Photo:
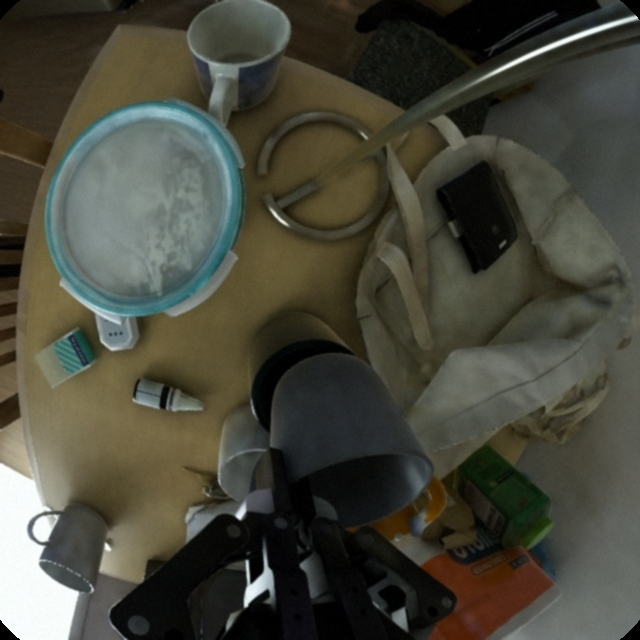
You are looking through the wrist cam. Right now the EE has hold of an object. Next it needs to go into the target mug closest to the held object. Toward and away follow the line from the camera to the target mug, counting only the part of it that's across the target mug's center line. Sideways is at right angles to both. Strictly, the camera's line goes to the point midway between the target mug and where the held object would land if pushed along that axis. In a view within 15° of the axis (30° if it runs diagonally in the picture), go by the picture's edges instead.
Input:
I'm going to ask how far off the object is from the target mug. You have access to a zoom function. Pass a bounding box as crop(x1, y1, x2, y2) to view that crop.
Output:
crop(190, 250, 490, 550)
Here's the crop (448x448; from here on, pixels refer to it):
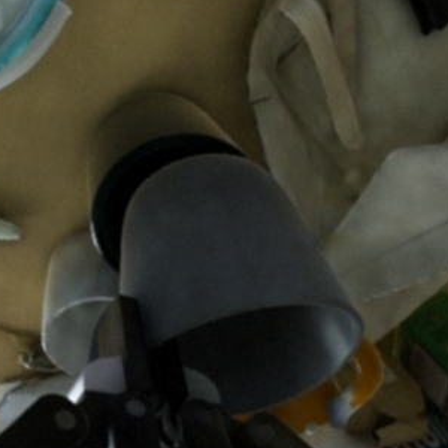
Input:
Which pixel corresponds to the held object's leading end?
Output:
(204, 216)
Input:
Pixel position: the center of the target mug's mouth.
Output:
(182, 220)
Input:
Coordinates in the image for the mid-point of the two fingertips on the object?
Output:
(132, 316)
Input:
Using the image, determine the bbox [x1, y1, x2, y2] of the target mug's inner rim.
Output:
[101, 145, 258, 285]
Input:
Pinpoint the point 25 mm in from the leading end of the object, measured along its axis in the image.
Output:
(215, 255)
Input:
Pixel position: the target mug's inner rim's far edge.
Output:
(211, 276)
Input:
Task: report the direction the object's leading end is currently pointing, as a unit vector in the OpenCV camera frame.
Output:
[-0.17, -0.48, 0.86]
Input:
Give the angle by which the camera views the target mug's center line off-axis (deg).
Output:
32
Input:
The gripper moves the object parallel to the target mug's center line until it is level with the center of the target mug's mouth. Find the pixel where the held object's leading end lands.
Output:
(194, 198)
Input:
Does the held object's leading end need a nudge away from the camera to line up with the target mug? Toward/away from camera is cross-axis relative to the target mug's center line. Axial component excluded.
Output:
yes
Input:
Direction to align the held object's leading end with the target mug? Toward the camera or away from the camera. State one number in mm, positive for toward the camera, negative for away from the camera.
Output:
-9.0
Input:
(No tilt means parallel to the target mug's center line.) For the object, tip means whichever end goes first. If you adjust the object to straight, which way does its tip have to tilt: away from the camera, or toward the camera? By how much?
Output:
Away from the camera, 11 degrees
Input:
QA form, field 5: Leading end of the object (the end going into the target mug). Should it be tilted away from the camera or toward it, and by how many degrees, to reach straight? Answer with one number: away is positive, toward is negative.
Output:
11°
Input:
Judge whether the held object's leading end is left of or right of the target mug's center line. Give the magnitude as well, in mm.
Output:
10.7 mm right
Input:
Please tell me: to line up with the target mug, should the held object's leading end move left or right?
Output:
left
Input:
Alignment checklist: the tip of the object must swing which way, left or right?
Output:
left
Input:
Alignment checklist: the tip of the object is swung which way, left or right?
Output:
right
